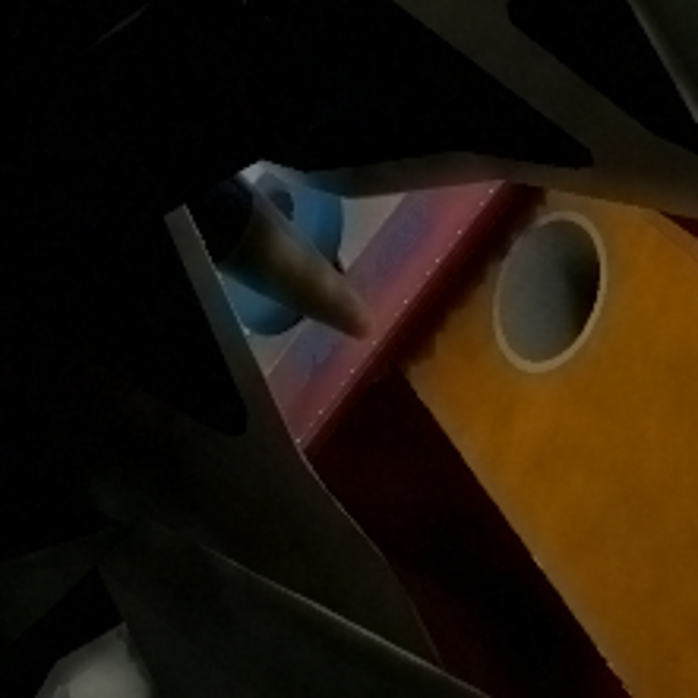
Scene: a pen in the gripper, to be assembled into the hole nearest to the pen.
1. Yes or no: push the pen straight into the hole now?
No. Tilt the pen's tail end 3 deg toward the bottom of the picture and 8 deg away from the viewer, pivoting on its leading end. Shift the pen 12.1 mm toward the top of the picture and 2.8 mm away from the viewer. Then slide it straight in.
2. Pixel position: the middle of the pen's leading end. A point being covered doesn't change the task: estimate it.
x=366, y=326
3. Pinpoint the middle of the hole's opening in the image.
x=548, y=288
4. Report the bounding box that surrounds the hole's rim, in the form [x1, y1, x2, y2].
[499, 219, 600, 361]
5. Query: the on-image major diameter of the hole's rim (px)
146
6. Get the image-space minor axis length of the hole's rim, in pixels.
94
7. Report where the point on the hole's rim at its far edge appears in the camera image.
x=508, y=265
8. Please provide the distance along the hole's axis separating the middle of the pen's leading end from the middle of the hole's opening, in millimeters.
17.1
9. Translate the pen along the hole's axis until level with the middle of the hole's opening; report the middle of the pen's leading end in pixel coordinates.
x=512, y=424
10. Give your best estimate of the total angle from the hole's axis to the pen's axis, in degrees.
8
